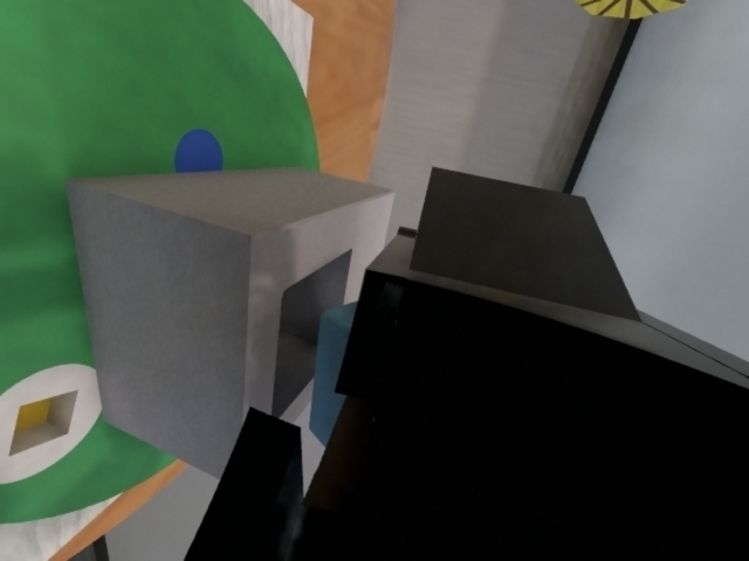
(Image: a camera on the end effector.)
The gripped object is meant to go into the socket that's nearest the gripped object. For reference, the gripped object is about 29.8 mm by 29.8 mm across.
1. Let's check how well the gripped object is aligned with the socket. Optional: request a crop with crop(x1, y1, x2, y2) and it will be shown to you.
crop(140, 110, 490, 460)
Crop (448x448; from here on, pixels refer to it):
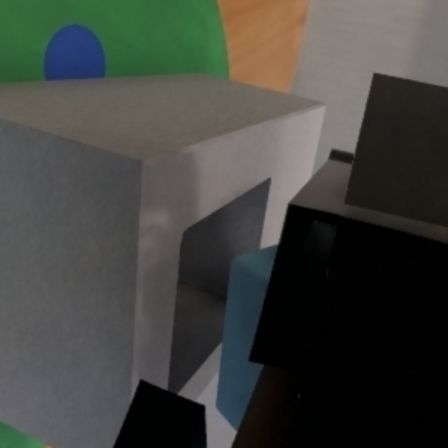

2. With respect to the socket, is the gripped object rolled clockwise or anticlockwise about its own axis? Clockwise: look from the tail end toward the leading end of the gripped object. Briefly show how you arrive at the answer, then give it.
Across its leading end, its midline runs from (278, 369) to (303, 232)
Matched to the socket, that would run from (275, 371) to (307, 231)
So it's rolled about 3° anticlockwise
So: anticlockwise

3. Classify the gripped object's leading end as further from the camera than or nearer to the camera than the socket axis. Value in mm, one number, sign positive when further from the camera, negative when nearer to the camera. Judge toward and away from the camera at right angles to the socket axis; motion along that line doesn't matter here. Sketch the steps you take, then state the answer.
Leading end at (290, 306), socket at (224, 280)
Gap along the axis ≈ 11.7 mm
Pushed straight in, it lands at (230, 285)
Its miss has a component of 7.7 px further from the camera
Scale that way ≈ 1.89 px/mm
Offset = 7.7 / 1.89 = 4.1 mm
So: 4.1

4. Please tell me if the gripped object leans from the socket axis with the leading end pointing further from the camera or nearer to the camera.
further

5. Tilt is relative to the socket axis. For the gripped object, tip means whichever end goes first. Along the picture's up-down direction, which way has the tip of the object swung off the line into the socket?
Upward

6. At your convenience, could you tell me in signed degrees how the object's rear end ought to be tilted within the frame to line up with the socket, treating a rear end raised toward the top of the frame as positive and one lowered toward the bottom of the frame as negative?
+15°
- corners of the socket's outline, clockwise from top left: (181, 231), (271, 175), (249, 308), (165, 408)
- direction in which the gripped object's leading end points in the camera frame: [-0.69, -0.41, 0.60]
